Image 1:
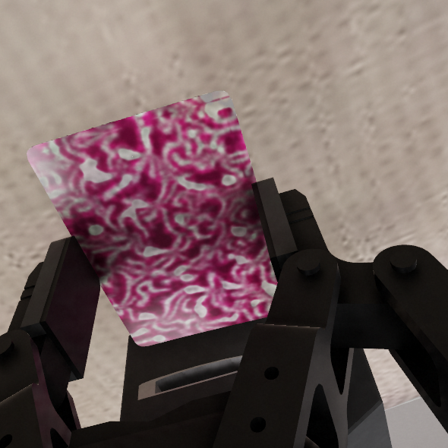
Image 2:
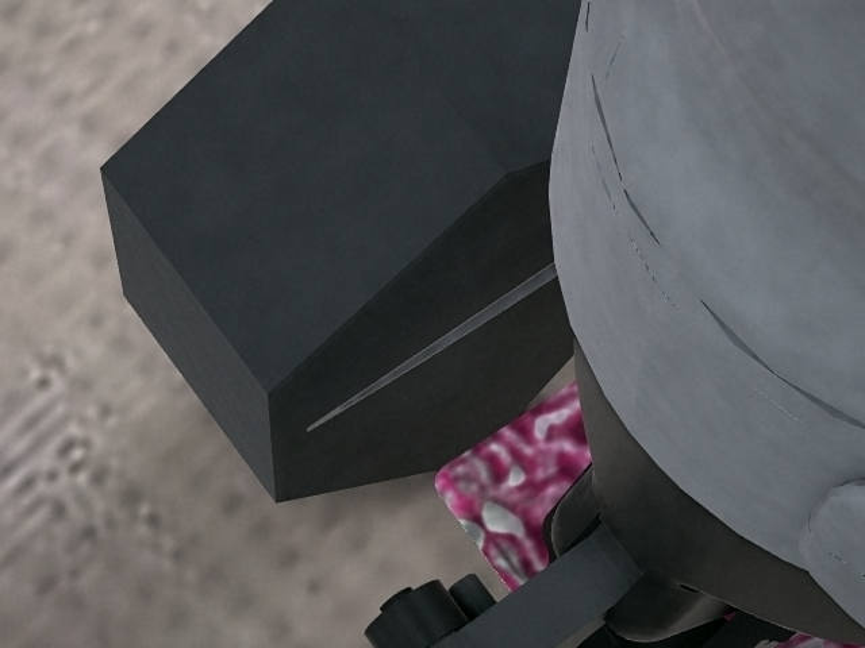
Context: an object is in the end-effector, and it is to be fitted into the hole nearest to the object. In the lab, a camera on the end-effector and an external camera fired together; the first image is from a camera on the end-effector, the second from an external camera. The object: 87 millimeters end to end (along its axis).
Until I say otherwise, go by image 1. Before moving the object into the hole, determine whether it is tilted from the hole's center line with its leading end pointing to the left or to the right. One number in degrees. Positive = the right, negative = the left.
-1
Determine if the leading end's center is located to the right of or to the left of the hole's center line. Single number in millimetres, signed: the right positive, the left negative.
-2
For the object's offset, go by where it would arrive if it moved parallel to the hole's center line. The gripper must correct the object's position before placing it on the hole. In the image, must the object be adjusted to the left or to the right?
To the right
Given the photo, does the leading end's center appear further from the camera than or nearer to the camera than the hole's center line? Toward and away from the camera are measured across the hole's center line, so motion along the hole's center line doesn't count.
Further
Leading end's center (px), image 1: [215, 329]
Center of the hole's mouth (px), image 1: [236, 363]
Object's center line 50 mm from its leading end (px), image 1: [169, 224]
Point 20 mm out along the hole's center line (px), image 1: [221, 329]
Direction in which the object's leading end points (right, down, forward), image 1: [0.29, 0.80, 0.53]
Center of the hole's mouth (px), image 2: [493, 310]
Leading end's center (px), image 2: [566, 386]
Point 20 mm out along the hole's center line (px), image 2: [563, 399]
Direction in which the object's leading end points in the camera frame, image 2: [-0.58, -0.76, 0.30]
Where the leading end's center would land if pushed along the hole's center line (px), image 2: [505, 308]
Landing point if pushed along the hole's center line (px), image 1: [229, 358]
